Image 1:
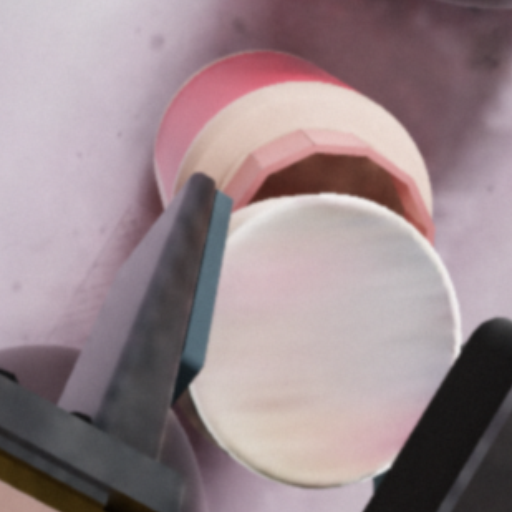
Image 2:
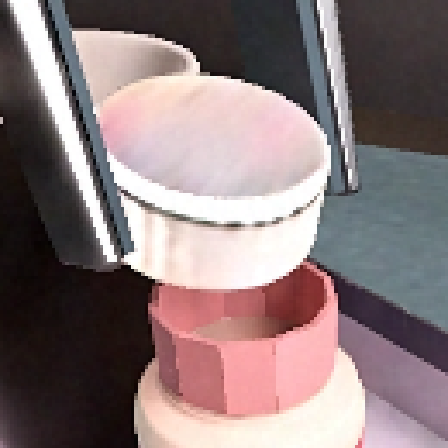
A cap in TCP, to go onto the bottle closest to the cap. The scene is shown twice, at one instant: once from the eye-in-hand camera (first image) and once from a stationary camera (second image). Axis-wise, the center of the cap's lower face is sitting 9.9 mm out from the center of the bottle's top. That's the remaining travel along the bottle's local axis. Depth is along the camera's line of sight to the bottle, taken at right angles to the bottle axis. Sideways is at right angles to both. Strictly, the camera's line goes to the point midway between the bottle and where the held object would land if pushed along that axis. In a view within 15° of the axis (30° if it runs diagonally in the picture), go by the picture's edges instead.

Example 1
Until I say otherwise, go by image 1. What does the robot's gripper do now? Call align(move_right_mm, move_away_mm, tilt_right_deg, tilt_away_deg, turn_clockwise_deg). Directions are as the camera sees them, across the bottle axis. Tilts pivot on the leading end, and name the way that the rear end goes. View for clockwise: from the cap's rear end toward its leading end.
align(11.7, -4.3, -14, 7, 0)
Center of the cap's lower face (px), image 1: [292, 330]
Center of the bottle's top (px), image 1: [331, 250]
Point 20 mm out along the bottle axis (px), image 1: [356, 284]
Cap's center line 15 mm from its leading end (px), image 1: [322, 338]
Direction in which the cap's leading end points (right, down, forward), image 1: [-0.37, 0.11, 0.92]
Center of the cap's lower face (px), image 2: [208, 220]
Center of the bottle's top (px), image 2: [243, 293]
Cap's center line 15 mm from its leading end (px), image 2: [213, 151]
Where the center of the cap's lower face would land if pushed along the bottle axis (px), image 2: [213, 266]
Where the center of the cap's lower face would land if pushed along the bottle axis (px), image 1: [282, 311]
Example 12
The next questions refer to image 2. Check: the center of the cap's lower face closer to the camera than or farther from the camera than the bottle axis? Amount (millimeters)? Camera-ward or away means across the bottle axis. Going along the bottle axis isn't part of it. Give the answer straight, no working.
Farther, 11.3 mm
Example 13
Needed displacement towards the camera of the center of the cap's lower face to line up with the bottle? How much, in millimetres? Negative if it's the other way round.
11.3
